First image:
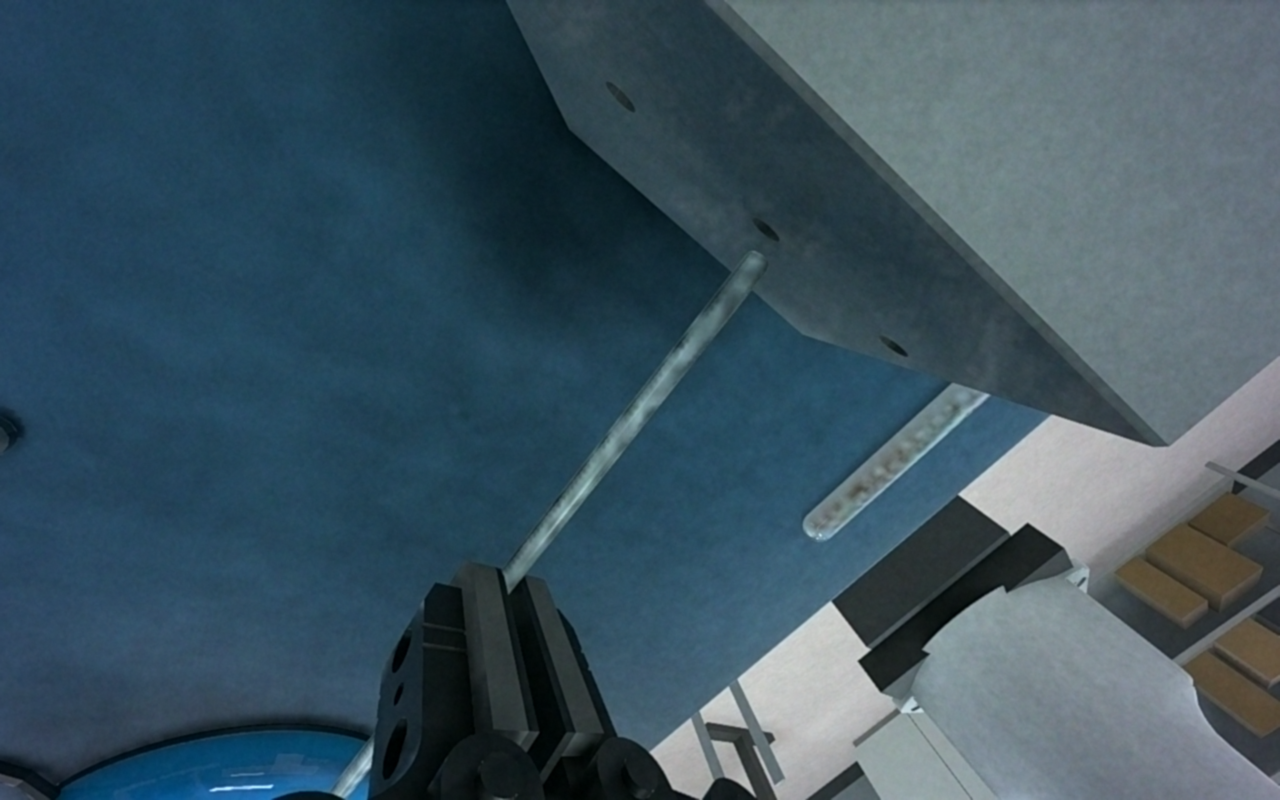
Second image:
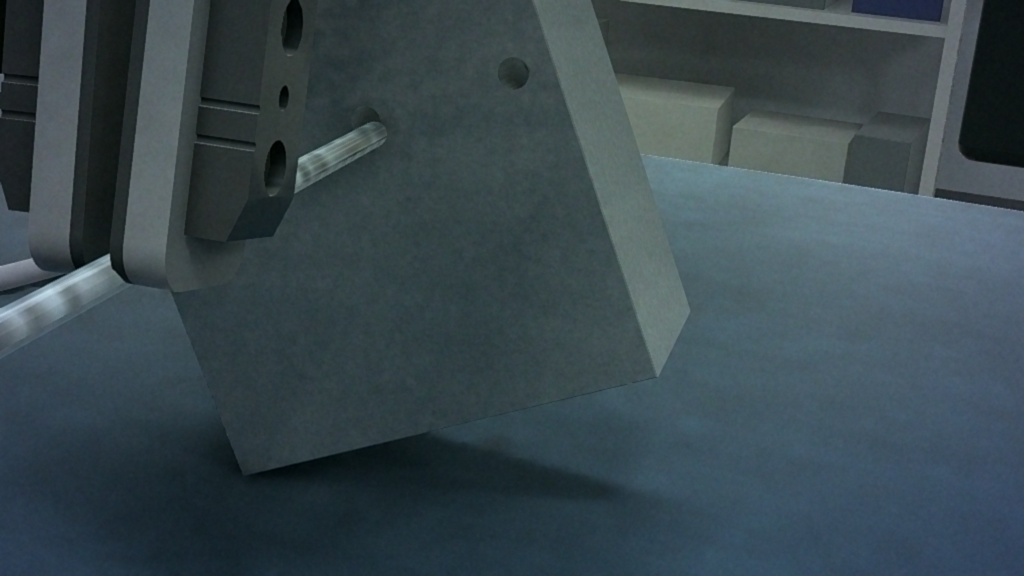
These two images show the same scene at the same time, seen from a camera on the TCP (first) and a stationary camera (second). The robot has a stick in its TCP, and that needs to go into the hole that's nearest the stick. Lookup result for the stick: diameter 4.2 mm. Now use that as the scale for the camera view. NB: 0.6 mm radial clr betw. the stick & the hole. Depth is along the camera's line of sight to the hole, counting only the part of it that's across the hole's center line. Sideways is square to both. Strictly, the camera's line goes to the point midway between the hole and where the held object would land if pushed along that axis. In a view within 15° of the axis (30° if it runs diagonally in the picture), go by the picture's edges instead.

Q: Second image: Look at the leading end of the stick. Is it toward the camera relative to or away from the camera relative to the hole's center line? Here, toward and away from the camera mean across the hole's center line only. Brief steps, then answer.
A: The second image: leading end at x=377, y=132, hole at x=365, y=121
The first image: leading end at x=761, y=256, hole at x=765, y=229
Let g be the gap along the axis, d the offset away from the second image's camera, and s the offset downward in the second image
s ≈ 2.6 mm
In the second image it looks -1.0 mm out along the axis: 0.4 g + 0.92 d - 0.01 s = -1.0
In the first image it looks 3.3 mm out along the axis: 0.97 g + 0.24 s = 3.3
Solving: g = 2.8 mm, d = -2.3 mm
Final answer: Toward
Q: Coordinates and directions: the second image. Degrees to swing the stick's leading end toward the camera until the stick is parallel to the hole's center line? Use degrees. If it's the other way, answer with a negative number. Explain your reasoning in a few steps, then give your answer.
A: If it were straight, the stick would be seen about 23° from end-on
It's seen about 21° from end-on
Its back end leans 23 - 21 = 2° toward the camera, so its leading end points away from the camera
Final answer: 2
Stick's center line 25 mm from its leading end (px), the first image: x=666, y=376
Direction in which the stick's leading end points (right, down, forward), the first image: [0.60, -0.77, -0.21]
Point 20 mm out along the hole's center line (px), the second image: x=322, y=142
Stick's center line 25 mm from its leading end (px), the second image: x=326, y=159
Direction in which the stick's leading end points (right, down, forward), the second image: [0.23, -0.27, 0.93]
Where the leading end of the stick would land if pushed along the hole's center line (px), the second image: x=382, y=129
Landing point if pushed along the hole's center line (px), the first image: x=773, y=241
